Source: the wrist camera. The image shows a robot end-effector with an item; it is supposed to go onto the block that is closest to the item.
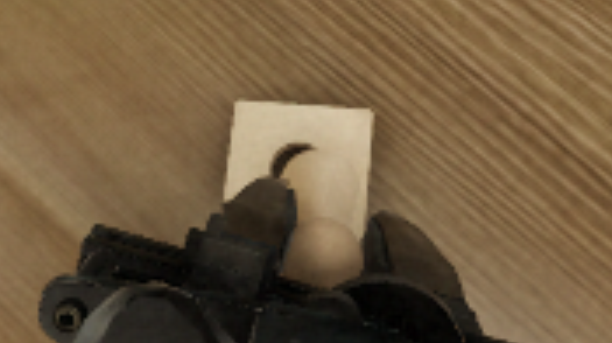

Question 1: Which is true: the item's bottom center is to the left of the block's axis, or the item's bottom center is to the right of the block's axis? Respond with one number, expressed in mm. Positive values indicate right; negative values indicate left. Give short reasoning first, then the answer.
Bottom at (319, 186), block at (296, 170)
Gap along the axis ≈ 9.7 mm
Pushed straight on, it lands at (319, 190)
Its miss has a component of 22.5 px right
Scale that way ≈ 3.16 px/mm
Offset = 22.5 / 3.16 = 7.1 mm
Answer: 7.1
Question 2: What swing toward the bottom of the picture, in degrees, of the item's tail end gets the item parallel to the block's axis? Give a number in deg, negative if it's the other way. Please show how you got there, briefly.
Bottom at (319, 186)
50 mm back along its center line: (320, 260)
If it were straight, that would be at (317, 161)
The difference has a component of 96.2 px toward the bottom of the picture
At about 4.23 px/mm, that's 96.2 / 4.23 = 22.7 mm
Its tail end leans asin(22.7 / 50) = 27° that way, so its bottom points toward the top of the picture
Answer: -27
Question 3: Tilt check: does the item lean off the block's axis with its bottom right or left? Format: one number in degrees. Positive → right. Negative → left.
0
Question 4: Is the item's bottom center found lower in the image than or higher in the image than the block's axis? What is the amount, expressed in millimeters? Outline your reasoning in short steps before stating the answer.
Bottom at (319, 186), block at (296, 170)
Gap along the axis ≈ 9.7 mm
Pushed straight on, it lands at (319, 190)
Its miss has a component of 20.2 px toward the bottom of the picture
Scale that way ≈ 3.14 px/mm
Offset = 20.2 / 3.14 = 6.4 mm
Answer: Lower, 6.4 mm
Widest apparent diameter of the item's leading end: 81 px
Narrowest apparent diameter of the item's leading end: 75 px
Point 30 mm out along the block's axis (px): (292, 155)
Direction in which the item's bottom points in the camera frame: [0.09, -0.27, 0.96]
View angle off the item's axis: 20°
